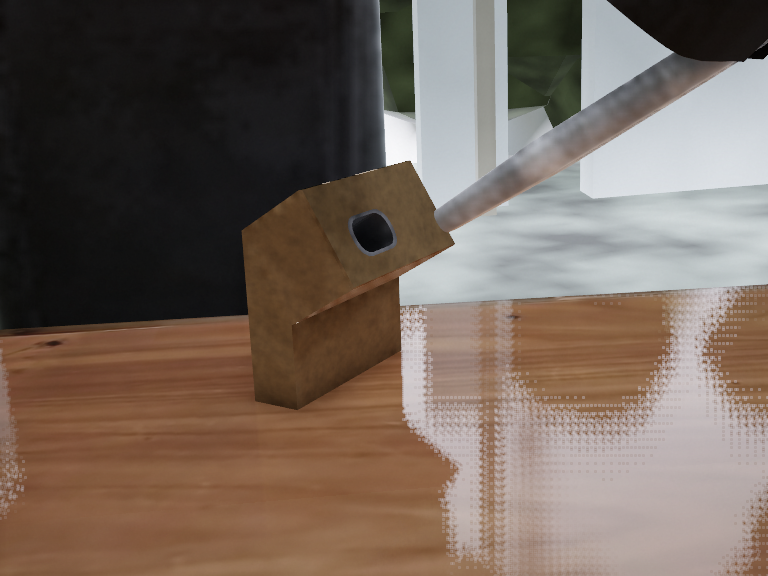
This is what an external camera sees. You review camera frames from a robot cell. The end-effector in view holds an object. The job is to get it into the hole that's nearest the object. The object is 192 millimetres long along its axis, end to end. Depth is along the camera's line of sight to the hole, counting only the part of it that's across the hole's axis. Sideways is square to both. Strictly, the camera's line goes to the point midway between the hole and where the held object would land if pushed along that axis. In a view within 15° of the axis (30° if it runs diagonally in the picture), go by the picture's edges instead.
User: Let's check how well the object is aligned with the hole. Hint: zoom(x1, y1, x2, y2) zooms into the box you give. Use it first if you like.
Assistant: zoom(270, 80, 580, 390)
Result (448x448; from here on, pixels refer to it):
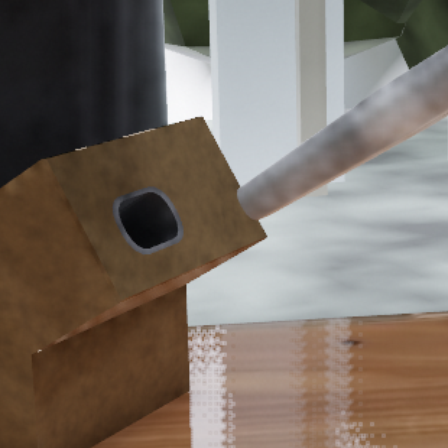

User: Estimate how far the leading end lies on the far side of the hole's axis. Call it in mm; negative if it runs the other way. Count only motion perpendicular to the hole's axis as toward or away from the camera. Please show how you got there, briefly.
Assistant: Leading end at [255, 201], hole at [148, 219]
Gap along the axis ≈ 16.0 mm
Pushed straight in, it lands at [183, 244]
Its miss has a component of 17.2 px to the far side
Scale that way ≈ 3.4 px/mm
Offset = 17.2 / 3.4 = 5.1 mm
So: 5.1

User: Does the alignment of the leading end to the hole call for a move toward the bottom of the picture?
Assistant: No

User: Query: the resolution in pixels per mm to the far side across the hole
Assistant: 3.5

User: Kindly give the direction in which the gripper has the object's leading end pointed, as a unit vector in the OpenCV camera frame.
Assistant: [-0.70, 0.42, 0.58]

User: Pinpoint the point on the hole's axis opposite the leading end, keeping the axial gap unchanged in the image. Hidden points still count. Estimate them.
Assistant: [220, 175]

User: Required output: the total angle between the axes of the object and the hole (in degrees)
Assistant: 1 deg
